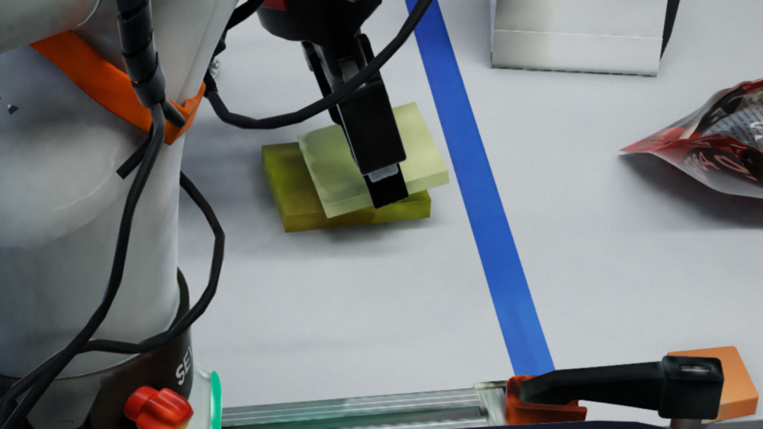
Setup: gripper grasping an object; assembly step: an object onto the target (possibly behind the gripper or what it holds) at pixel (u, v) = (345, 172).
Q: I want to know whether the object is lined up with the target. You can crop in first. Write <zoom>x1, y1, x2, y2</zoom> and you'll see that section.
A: <zoom>220, 20, 570, 370</zoom>
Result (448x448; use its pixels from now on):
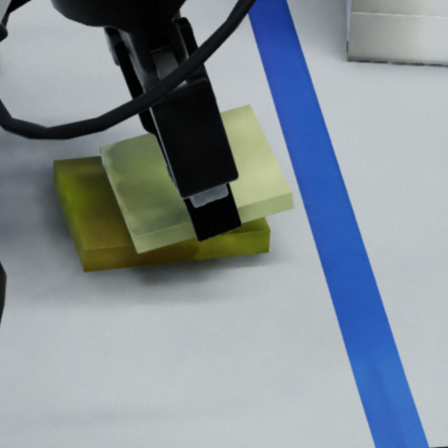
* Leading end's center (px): (196, 185)
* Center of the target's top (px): (160, 194)
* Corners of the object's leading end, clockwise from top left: (102, 162), (251, 120), (294, 209), (137, 254)
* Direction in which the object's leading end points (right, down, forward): [0.16, 0.77, 0.62]
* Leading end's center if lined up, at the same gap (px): (161, 165)
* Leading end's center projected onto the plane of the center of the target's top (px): (195, 214)
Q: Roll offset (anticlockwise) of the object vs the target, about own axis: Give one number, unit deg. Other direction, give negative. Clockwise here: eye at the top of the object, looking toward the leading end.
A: 0
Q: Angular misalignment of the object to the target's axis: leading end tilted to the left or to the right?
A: Right
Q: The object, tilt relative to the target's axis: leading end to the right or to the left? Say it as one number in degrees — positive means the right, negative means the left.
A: +11
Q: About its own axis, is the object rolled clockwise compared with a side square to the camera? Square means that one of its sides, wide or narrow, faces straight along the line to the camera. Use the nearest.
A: No
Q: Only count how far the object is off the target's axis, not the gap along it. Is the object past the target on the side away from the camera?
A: No
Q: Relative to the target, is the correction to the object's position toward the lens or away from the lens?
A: Away from the lens
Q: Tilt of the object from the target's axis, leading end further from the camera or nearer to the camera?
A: Further
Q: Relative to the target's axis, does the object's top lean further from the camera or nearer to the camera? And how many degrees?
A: Nearer, 3°
